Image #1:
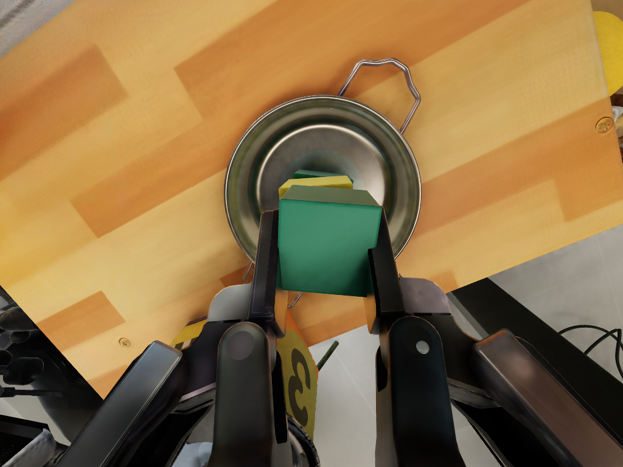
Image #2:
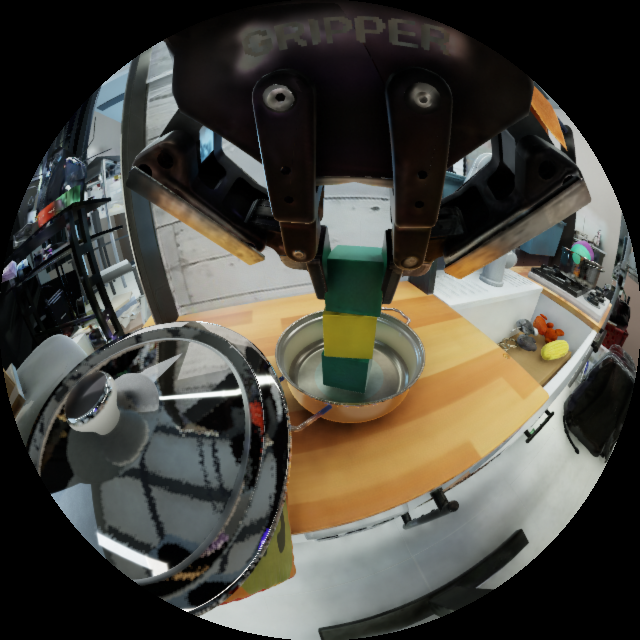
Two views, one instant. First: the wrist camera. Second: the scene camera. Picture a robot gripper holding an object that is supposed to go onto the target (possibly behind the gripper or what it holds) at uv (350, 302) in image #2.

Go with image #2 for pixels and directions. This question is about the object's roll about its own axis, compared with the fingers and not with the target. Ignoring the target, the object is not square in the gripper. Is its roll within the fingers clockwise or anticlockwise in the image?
Clockwise
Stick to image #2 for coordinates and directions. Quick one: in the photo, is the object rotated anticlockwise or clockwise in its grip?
It's rotated clockwise in its grip.
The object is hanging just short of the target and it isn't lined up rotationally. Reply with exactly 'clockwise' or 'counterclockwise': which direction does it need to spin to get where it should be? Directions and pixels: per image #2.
counterclockwise
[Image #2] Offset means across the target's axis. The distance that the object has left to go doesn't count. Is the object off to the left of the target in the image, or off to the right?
It's off to the right.
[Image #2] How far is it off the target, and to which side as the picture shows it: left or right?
3 mm to the right
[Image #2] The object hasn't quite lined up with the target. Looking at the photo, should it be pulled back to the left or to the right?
It should be pulled back to the left.
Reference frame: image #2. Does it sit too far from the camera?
No.
